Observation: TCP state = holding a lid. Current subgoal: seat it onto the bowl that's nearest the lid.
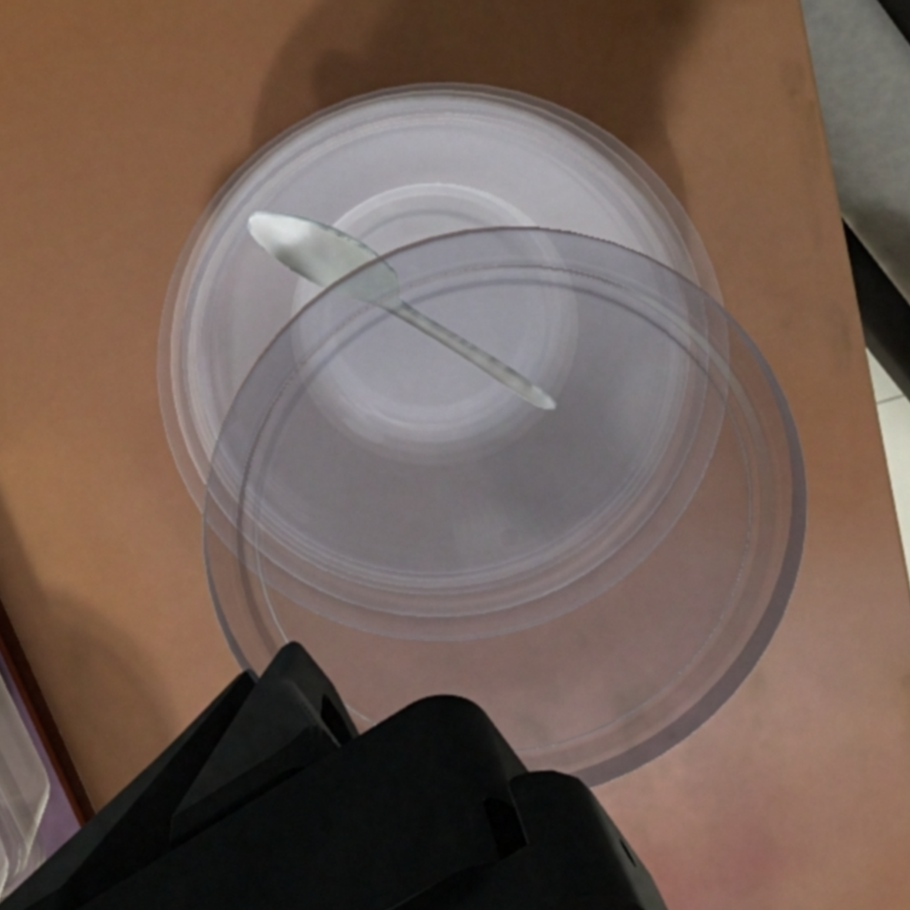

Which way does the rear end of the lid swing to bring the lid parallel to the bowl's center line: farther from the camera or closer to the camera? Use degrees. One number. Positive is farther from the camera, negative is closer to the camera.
+0.8
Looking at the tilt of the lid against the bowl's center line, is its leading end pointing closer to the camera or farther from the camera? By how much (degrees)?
farther, 0.8°
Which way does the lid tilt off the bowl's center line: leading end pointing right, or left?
left
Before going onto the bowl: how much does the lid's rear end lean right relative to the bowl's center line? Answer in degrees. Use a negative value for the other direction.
+4.9
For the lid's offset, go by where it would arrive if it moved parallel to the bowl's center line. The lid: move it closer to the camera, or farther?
Closer
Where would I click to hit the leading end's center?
[503, 525]
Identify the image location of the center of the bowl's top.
[440, 386]
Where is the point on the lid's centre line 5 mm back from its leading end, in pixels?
[508, 535]
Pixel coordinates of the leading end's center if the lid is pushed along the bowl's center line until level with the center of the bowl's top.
[500, 513]
